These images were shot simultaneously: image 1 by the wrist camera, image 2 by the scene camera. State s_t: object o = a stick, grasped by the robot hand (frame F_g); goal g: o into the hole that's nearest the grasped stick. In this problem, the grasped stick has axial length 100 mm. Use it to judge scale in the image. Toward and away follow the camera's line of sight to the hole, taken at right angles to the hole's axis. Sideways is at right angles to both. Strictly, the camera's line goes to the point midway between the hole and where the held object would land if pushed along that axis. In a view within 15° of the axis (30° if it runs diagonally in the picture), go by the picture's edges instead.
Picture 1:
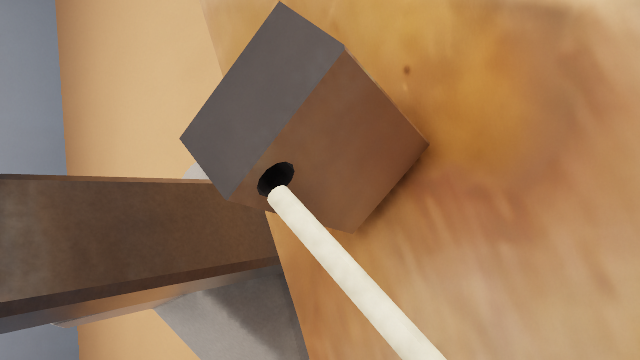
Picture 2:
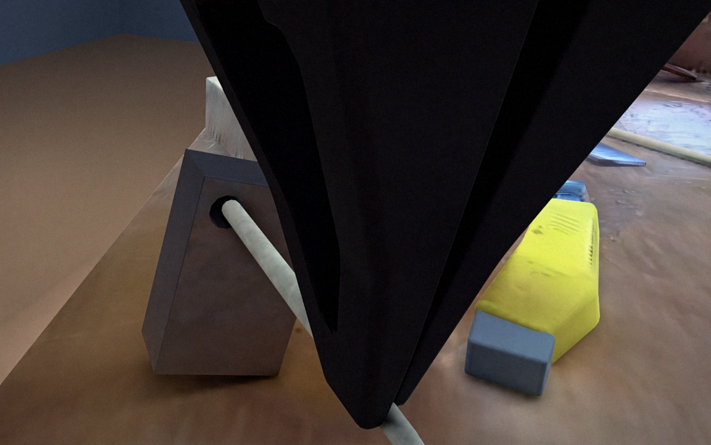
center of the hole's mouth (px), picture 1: (276, 179)
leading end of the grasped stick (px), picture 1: (277, 194)
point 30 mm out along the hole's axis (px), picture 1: (371, 286)
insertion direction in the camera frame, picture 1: [-0.60, -0.61, 0.52]
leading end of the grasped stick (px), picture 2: (231, 208)
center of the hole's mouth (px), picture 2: (227, 212)
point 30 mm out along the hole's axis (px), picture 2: (263, 265)
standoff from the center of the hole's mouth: 4.8 mm
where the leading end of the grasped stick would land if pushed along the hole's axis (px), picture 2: (226, 201)
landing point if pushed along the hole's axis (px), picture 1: (264, 180)
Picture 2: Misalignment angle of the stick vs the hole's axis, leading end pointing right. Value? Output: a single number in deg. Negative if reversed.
-1
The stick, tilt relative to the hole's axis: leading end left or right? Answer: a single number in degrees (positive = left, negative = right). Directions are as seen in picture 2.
1
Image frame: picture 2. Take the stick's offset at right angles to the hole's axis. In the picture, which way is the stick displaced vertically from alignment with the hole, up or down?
Up
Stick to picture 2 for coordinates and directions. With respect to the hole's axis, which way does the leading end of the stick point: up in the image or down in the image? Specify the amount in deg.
0°
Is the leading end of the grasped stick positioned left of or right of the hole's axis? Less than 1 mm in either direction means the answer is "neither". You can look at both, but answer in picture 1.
left
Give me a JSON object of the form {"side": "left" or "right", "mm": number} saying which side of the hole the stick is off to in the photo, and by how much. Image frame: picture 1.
{"side": "left", "mm": 1.8}
